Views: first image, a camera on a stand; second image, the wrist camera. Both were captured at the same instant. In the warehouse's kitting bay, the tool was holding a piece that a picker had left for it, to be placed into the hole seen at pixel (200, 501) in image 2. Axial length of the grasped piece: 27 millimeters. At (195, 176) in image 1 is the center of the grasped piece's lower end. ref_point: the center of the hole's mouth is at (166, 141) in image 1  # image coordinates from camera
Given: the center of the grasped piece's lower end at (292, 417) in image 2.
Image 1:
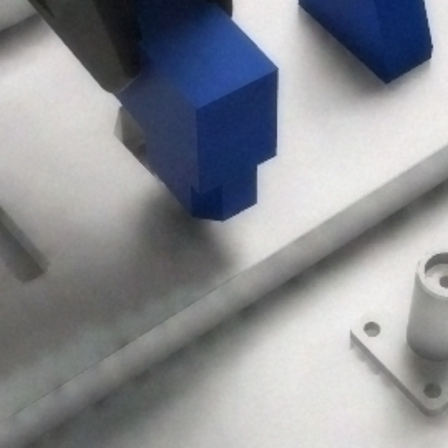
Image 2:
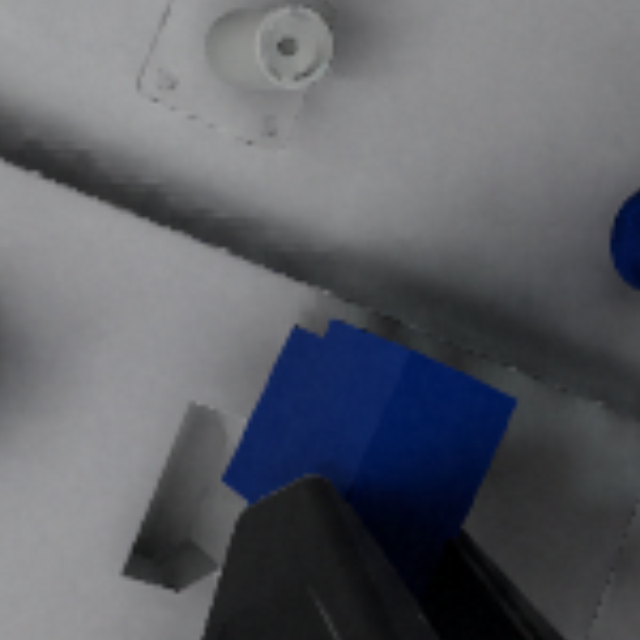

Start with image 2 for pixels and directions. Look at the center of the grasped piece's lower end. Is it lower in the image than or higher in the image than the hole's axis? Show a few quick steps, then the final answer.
Leading end at (292, 417), hole at (200, 501)
Gap along the axis ≈ 6.0 mm
Pushed straight in, it lands at (270, 404)
Its miss has a component of 88.3 px up in the image
Scale that way ≈ 9.43 px/mm
Offset = 88.3 / 9.43 = 9.4 mm
Final answer: higher
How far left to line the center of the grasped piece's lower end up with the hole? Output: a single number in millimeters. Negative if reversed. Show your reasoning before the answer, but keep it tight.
Leading end at (292, 417), hole at (200, 501)
Gap along the axis ≈ 6.0 mm
Pushed straight in, it lands at (270, 404)
Its miss has a component of 70.9 px right
Scale that way ≈ 9.15 px/mm
Offset = 70.9 / 9.15 = 7.7 mm
Final answer: +7.7
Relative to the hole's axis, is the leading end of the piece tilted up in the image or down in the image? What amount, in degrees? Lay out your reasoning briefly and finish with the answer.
Leading end at (292, 417)
20 mm back along its center line: (379, 468)
If it were straight, that would be at (380, 466)
The difference has a component of 1.9 px down in the image
At about 11.1 px/mm, that's 1.9 / 11.1 = 0.2 mm
Its rear end leans asin(0.2 / 20) = 1° that way, so its leading end points up in the image
Final answer: up, 1°
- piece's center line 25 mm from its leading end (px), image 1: (189, 45)
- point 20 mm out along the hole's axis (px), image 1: (160, 42)
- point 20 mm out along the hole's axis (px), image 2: (273, 562)
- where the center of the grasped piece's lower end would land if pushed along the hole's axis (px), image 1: (196, 203)
